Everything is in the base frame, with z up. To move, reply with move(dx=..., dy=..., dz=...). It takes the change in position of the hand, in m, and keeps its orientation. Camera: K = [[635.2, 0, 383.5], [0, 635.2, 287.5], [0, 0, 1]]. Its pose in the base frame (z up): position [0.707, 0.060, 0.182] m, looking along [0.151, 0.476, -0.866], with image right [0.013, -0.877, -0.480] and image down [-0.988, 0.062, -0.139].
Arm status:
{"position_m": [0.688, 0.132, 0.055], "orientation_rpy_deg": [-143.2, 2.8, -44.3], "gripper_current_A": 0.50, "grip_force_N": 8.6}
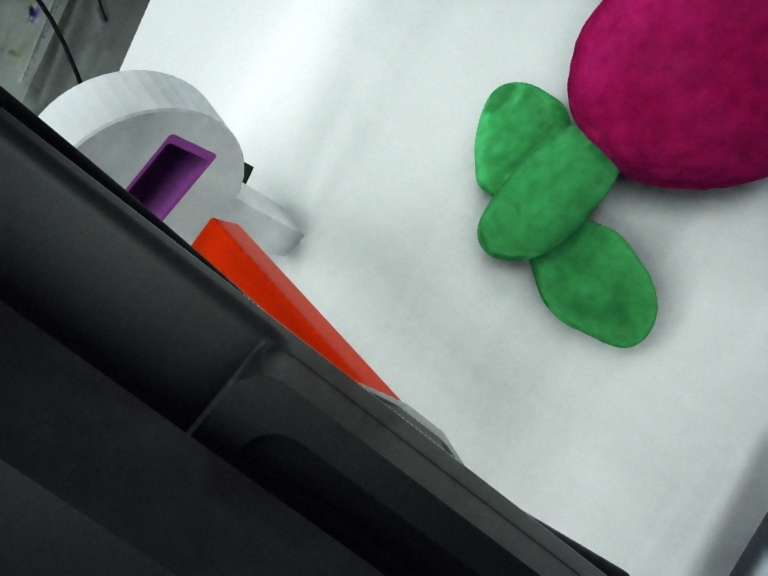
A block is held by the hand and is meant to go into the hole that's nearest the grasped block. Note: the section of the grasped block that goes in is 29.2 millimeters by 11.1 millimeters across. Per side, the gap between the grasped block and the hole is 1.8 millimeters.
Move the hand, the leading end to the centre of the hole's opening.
move(dx=0.019, dy=0.013, dz=0.003)
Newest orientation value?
[-143.2, 2.8, -44.3]
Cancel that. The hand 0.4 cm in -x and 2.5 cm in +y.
move(dx=-0.004, dy=0.025, dz=0.000)
